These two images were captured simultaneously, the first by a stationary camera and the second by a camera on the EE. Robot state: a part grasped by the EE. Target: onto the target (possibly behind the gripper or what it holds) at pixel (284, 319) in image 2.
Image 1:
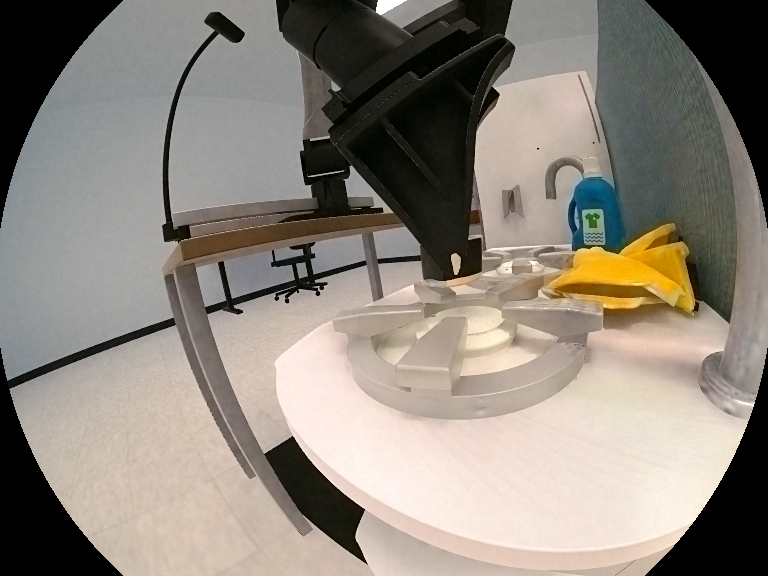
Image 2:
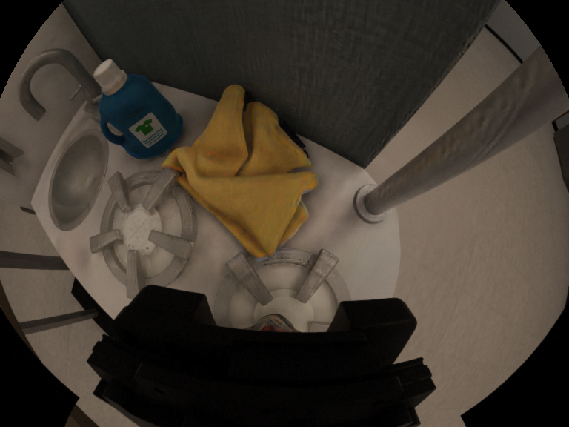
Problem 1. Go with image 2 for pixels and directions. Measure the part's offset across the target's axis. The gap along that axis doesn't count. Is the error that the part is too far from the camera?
Yes
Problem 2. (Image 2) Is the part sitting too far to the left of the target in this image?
Yes
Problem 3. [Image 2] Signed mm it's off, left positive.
8.9 mm
